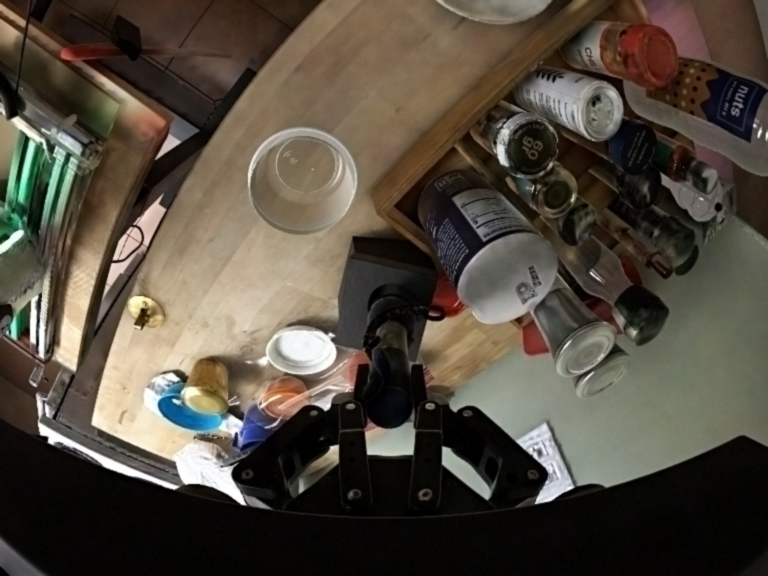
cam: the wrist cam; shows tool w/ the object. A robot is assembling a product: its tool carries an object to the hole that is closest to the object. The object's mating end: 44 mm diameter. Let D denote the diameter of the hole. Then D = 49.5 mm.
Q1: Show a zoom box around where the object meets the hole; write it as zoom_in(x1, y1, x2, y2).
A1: zoom_in(270, 250, 470, 450)
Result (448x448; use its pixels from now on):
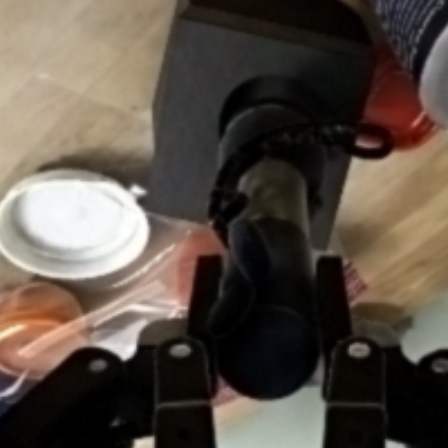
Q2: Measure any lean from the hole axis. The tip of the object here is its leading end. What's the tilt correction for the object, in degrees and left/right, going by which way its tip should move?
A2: 4° right
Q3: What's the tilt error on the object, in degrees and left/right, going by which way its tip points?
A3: 4° left
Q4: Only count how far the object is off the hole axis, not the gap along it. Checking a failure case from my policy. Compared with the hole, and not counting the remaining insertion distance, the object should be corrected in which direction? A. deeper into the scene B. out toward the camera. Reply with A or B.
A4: B
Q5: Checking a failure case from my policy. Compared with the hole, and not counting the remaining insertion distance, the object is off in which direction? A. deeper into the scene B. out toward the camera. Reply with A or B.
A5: A
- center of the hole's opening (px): (274, 129)
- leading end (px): (273, 144)
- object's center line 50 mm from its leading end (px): (272, 194)
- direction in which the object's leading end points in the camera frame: [0.03, -0.29, 0.96]
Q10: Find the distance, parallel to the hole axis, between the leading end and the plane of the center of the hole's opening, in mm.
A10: Hard to tell from this far: probably 0 to 21 mm. A closer look would help.
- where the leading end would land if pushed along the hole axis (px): (274, 135)
